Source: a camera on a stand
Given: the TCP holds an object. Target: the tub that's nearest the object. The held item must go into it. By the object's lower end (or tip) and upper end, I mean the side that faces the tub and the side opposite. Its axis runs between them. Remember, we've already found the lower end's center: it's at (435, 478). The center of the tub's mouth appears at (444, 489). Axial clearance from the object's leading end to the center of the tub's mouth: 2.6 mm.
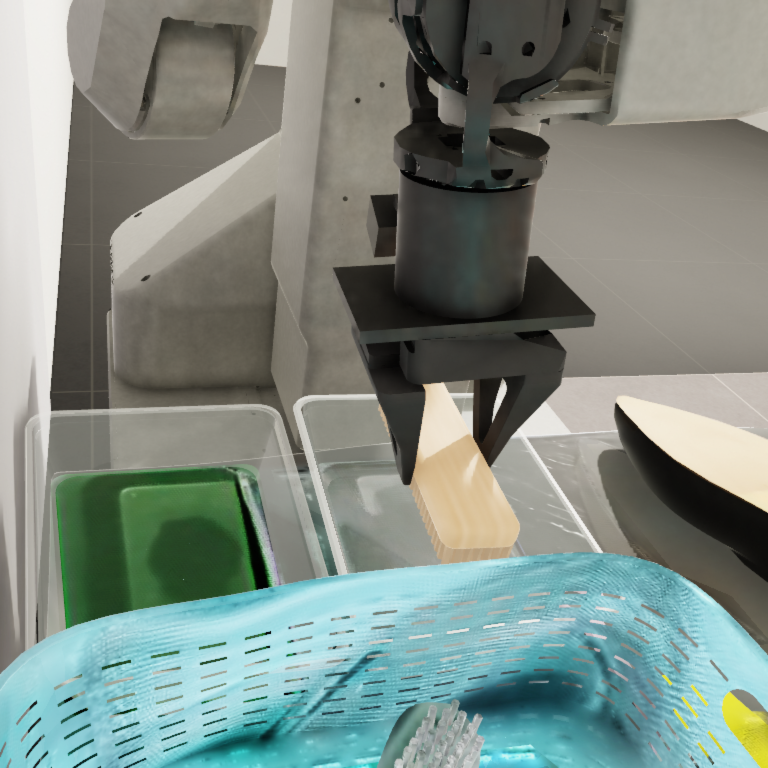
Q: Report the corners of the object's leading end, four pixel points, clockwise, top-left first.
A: (377, 408), (430, 409), (509, 567), (442, 571)
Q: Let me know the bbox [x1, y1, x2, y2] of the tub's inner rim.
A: [296, 395, 639, 638]
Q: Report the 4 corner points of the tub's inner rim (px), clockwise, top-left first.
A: (296, 395), (495, 395), (639, 613), (365, 638)
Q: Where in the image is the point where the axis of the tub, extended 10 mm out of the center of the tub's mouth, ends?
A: (448, 474)
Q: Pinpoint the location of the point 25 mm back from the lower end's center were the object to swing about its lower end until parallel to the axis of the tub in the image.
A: (444, 439)
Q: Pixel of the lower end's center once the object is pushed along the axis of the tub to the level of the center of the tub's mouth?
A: (434, 482)
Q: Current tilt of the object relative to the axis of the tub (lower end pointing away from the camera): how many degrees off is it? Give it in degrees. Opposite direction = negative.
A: 0
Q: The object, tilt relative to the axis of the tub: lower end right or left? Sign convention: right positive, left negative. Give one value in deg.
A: -1
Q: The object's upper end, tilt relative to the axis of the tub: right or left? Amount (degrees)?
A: Right, 1 degree
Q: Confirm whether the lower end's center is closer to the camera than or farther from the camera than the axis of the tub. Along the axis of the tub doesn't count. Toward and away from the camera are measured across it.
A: Farther
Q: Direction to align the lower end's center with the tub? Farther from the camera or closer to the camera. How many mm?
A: Closer, 4.0 mm
